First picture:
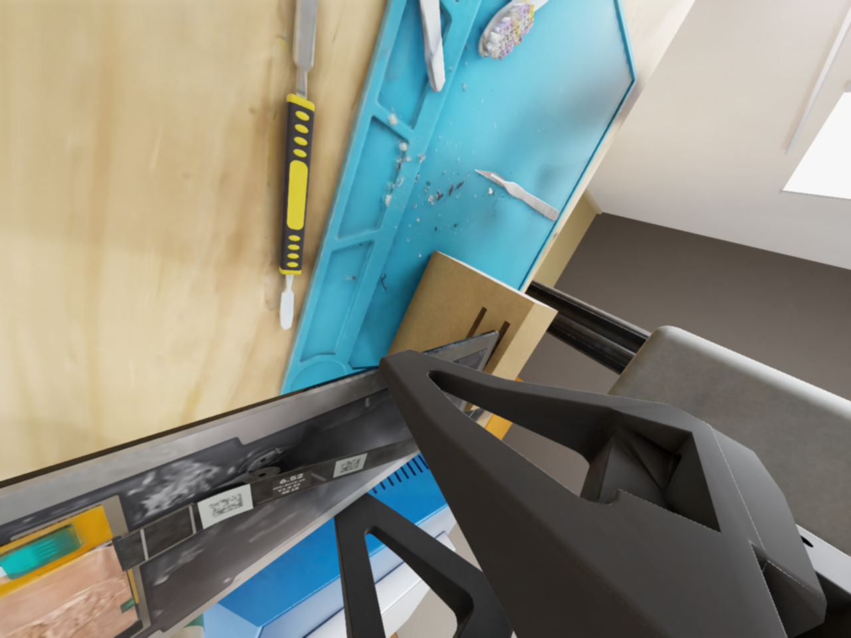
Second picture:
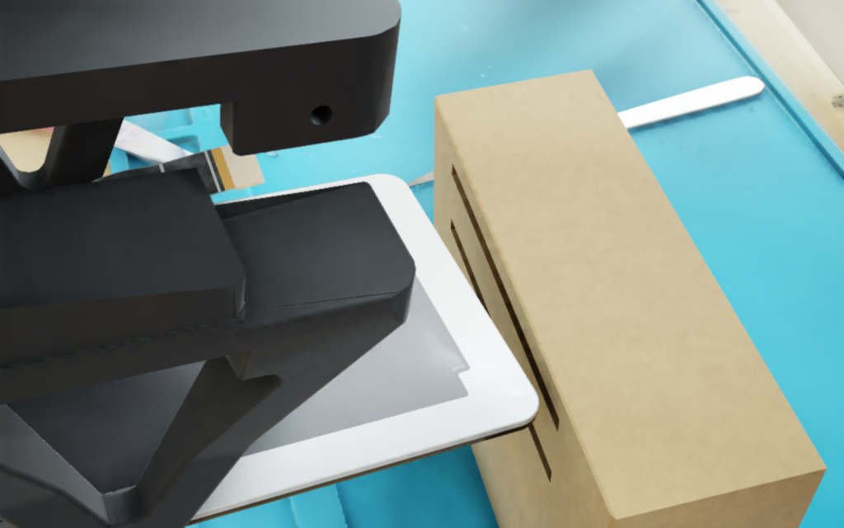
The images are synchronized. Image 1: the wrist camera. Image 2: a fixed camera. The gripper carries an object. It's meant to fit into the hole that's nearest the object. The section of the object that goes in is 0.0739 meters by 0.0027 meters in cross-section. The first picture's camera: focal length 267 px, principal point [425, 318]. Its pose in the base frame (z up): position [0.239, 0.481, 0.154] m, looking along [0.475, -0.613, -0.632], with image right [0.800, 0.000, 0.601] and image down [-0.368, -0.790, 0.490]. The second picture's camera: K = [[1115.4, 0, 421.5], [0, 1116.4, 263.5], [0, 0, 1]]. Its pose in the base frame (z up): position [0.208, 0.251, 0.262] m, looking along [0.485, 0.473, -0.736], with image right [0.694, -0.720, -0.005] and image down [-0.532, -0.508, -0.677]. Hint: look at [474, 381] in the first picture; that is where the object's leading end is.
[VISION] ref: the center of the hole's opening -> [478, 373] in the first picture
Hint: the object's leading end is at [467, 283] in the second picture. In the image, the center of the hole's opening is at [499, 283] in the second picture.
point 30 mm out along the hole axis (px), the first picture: [448, 376]
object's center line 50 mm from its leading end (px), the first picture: [420, 412]
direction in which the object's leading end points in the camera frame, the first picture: [0.64, -0.10, 0.76]
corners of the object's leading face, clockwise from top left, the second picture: [403, 175], [545, 404], [542, 413], [402, 184]
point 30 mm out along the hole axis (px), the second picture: [362, 311]
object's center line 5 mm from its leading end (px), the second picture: [445, 288]
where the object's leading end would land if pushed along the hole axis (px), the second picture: [504, 276]
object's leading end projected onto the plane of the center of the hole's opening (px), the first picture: [482, 381]

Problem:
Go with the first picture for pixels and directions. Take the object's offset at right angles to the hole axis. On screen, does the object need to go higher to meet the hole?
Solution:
Yes

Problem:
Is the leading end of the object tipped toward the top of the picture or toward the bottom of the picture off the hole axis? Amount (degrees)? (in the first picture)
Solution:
up, 12°

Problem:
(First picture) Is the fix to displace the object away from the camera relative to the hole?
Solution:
Yes

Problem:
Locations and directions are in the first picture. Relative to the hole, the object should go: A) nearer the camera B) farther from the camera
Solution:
B

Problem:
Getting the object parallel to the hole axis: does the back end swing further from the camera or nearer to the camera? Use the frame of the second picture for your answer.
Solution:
further

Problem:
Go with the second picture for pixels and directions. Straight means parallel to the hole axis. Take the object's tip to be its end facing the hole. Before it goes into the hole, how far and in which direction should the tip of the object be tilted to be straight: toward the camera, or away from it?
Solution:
12° toward the camera

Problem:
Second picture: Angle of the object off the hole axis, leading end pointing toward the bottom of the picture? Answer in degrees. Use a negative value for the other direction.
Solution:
-1
